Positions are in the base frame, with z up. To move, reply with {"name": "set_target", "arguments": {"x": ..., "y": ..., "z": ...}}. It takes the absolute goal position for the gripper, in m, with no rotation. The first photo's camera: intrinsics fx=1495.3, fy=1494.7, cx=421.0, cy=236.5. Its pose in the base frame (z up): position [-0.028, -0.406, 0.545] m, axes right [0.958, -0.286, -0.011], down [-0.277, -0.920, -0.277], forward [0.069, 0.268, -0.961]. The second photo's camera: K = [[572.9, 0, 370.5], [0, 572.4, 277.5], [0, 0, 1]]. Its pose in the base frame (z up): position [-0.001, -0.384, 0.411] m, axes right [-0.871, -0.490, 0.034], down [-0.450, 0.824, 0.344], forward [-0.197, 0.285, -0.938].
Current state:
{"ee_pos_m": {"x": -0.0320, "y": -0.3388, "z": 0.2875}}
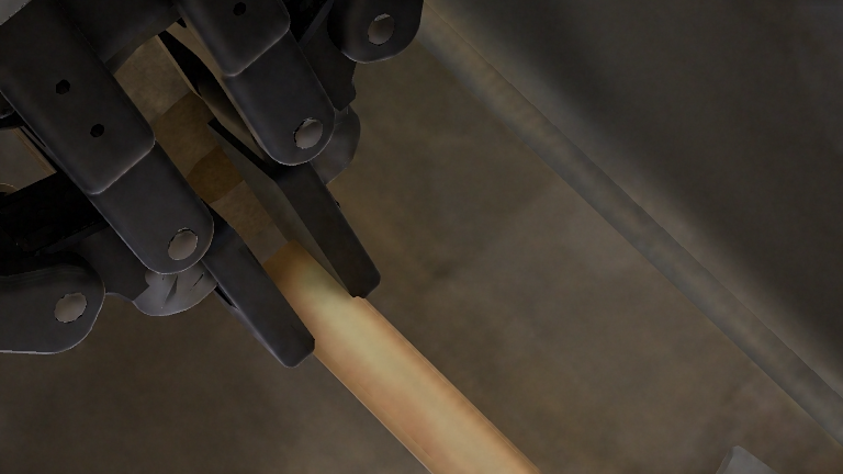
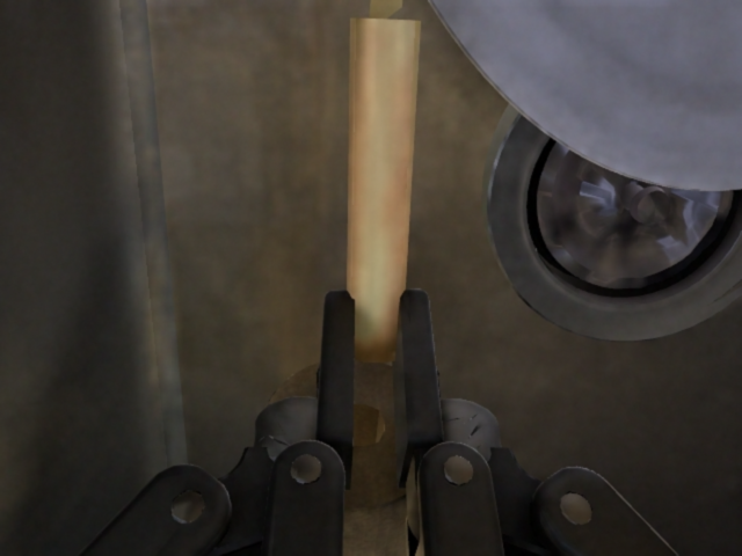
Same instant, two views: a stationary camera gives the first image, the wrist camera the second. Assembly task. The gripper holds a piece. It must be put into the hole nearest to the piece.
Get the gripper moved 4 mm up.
{"name": "set_target", "arguments": {"x": -0.0320, "y": -0.3388, "z": 0.2915}}

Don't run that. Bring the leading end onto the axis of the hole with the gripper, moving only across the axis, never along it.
{"name": "set_target", "arguments": {"x": -0.0293, "y": -0.3348, "z": 0.2945}}
